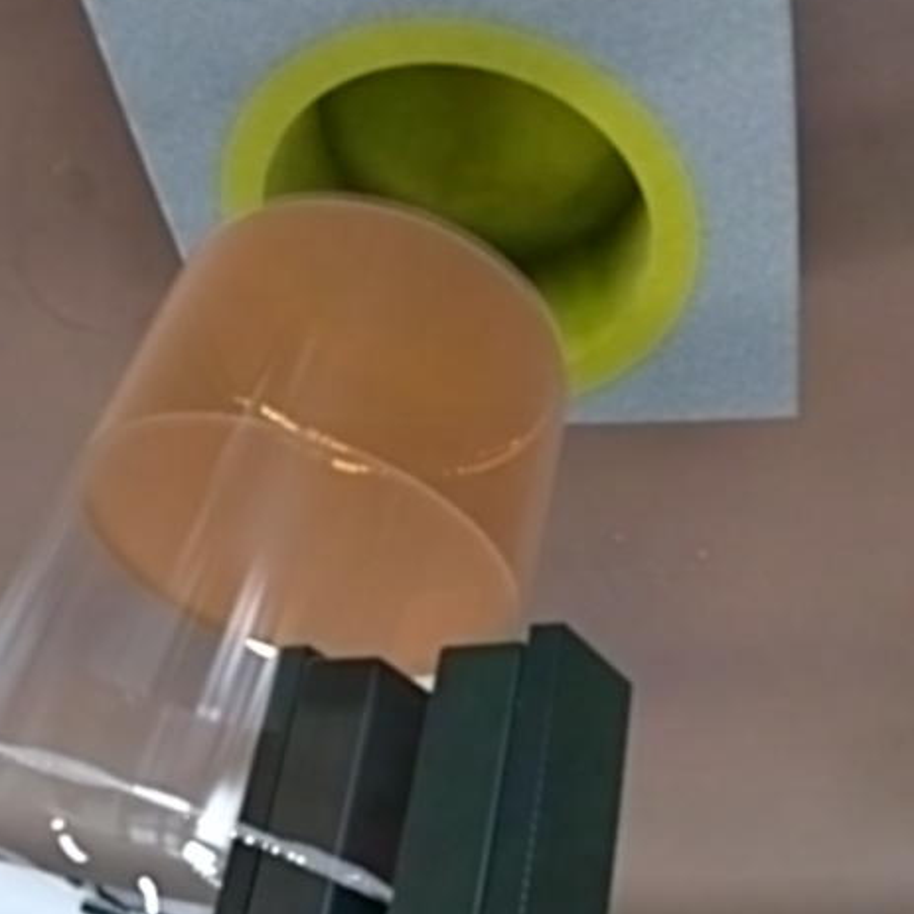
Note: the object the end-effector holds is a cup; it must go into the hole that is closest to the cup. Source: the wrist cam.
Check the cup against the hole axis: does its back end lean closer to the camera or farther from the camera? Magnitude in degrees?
4° farther

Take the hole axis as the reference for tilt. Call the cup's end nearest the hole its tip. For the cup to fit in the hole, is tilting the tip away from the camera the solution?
Yes

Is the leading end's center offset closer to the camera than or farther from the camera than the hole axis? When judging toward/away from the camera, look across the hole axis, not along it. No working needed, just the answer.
Farther

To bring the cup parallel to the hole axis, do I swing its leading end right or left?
Left

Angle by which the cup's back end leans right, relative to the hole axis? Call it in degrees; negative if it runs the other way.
-2

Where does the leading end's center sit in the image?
(374, 338)

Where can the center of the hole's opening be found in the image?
(453, 237)

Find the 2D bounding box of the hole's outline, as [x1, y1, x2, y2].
[263, 64, 651, 380]

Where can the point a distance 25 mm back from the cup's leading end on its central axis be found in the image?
(332, 451)

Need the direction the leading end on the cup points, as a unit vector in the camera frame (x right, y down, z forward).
[0.22, -0.63, 0.74]

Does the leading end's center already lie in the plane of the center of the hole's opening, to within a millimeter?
No

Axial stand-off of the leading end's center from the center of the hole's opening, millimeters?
29 mm

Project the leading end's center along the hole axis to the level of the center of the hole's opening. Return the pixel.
(409, 236)
